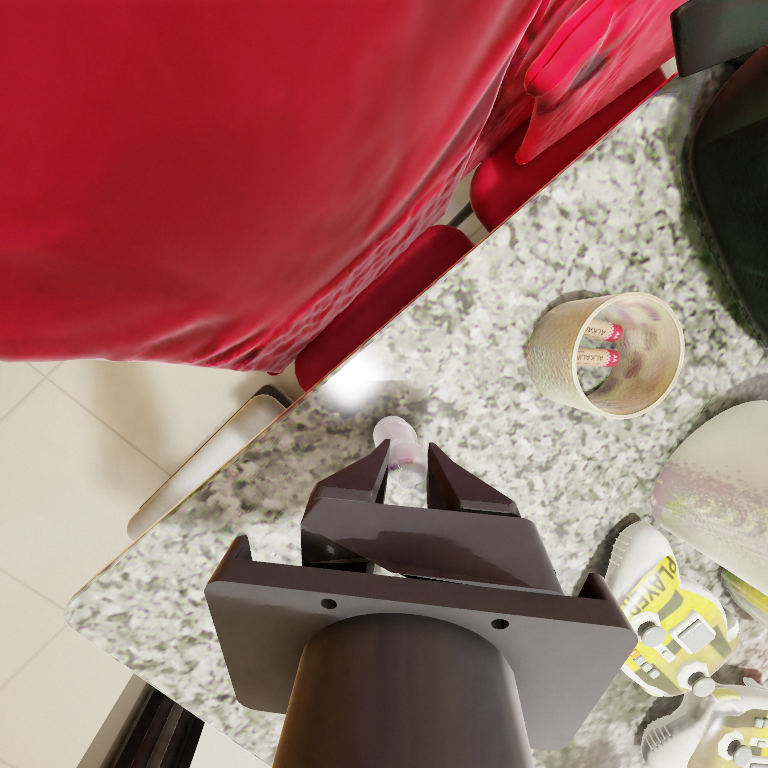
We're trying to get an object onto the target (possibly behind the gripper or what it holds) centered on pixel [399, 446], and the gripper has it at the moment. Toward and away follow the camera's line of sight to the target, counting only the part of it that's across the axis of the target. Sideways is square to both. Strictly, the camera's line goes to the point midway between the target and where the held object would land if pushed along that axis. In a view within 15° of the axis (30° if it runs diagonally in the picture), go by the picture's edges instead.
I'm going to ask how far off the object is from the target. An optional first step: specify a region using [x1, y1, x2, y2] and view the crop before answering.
[370, 400, 480, 510]
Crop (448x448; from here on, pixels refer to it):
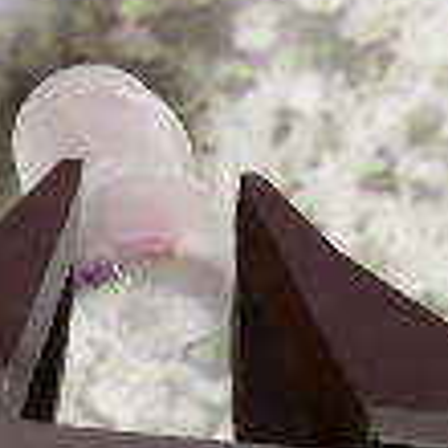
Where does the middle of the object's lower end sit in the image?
(155, 223)
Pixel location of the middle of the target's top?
(118, 190)
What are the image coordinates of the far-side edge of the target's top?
(143, 233)
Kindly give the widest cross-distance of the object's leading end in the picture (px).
162 px
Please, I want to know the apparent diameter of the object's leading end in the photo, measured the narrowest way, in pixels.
107 px
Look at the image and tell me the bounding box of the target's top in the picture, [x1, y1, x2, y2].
[67, 140, 169, 240]
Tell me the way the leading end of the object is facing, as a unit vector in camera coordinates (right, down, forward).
[0.08, -0.60, 0.80]
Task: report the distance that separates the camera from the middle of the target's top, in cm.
21.5 cm
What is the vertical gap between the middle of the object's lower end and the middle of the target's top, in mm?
28.0 mm
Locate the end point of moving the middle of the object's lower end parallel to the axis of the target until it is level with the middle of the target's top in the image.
(117, 160)
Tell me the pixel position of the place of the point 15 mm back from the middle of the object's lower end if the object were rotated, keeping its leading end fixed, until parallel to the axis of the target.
(180, 265)
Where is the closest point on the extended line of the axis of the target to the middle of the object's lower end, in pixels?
(156, 257)
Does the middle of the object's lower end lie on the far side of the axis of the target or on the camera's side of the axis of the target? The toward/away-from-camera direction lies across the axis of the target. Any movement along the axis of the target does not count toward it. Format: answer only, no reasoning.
Camera's side
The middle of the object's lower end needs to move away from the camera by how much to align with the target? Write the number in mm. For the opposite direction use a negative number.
4.6
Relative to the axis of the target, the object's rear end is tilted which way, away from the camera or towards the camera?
Away
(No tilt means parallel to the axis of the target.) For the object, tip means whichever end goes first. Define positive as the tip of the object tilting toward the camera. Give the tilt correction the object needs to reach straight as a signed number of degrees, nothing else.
-20
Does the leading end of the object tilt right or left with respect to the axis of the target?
Right
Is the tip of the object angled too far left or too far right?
Too far right
